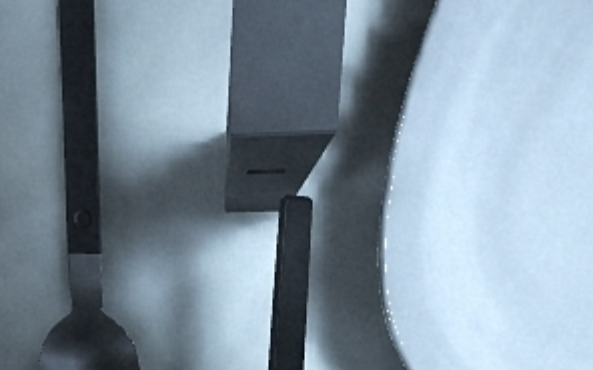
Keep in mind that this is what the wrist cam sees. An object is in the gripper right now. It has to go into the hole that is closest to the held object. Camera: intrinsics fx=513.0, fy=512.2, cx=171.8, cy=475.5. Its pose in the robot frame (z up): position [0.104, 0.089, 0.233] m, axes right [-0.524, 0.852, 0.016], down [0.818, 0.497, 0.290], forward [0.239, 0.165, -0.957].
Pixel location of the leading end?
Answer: [296, 195]

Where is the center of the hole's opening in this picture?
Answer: [266, 171]

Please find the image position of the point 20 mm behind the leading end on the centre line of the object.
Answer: [291, 278]

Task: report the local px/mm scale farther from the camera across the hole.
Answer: 1.0

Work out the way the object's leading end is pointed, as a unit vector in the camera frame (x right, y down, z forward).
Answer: [0.00, -0.96, -0.28]

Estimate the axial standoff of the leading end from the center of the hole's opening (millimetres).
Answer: 6.7

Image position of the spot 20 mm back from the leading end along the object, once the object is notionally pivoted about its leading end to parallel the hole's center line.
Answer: [292, 278]

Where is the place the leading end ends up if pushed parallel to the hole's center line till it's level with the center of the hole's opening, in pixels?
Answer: [298, 166]

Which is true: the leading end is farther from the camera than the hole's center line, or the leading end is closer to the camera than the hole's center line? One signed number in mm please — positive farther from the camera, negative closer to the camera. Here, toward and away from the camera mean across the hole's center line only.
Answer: -2.9

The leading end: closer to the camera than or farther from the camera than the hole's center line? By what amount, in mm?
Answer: 2.9 mm closer

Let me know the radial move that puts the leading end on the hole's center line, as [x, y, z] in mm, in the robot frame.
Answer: [3.8, -6.1, -4.4]

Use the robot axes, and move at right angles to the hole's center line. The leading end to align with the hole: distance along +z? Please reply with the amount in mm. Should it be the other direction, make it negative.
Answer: -4.4

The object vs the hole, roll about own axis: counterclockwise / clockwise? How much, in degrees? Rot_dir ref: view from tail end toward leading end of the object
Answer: 24.7 deg clockwise

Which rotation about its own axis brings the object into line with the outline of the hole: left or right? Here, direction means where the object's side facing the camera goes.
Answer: left

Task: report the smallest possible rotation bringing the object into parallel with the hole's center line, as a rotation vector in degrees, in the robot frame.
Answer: [0, 1, 1]

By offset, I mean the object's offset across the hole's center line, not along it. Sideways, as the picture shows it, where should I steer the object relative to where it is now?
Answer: Further left

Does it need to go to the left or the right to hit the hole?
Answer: left

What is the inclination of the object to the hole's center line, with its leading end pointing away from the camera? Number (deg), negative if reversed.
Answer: +0.8
